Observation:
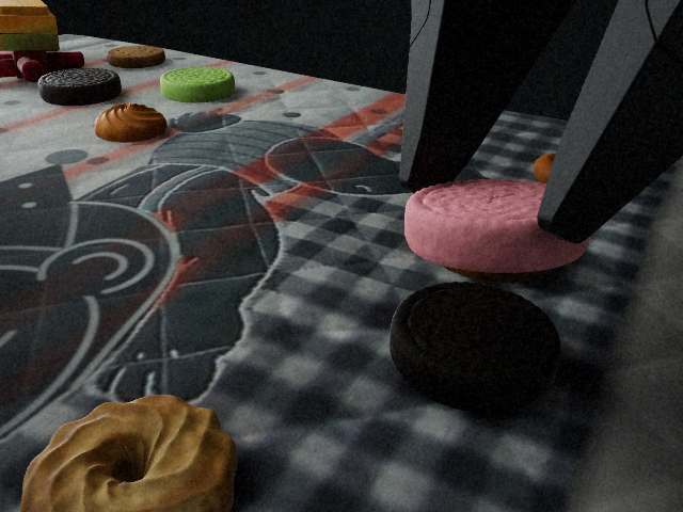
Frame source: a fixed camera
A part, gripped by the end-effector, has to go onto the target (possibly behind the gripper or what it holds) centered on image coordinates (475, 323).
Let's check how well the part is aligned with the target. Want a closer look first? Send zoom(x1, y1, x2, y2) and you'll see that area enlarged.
zoom(340, 140, 670, 470)
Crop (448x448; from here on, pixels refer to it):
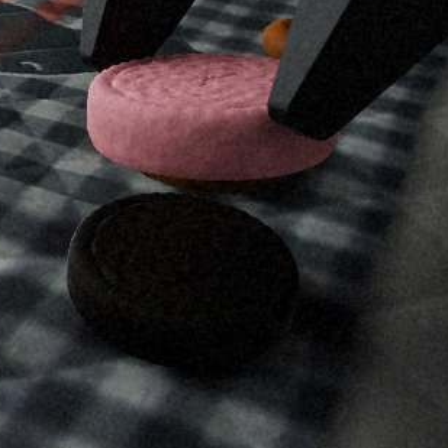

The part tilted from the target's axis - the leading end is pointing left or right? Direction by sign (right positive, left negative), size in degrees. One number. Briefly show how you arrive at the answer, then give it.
Leading end at (208, 137)
10 mm back along its center line: (211, 79)
If it were straight, that would be at (218, 83)
The difference has a component of 7.7 px left
At about 6.45 px/mm, that's 7.7 / 6.45 = 1.2 mm
Its top leans asin(1.2 / 10) = 7° that way, so its leading end points right
Final answer: 7

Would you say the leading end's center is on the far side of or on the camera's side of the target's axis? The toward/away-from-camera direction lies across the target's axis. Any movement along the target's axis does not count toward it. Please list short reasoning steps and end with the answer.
Leading end at (208, 137), target at (183, 249)
Gap along the axis ≈ 25.3 mm
Pushed straight on, it lands at (187, 259)
Its miss has a component of 9.3 px towards the camera
Scale that way ≈ 3.25 px/mm
Offset = 9.3 / 3.25 = 2.9 mm
Final answer: Camera's side

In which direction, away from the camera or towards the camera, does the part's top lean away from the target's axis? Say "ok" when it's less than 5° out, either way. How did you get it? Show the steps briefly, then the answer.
If it were straight, the part would be seen about 62° from end-on
It's seen about 71° from end-on
Its top leans 71 - 62 = 9° away from the camera, so its leading end points towards the camera
Final answer: Away
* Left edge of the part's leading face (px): (90, 132)
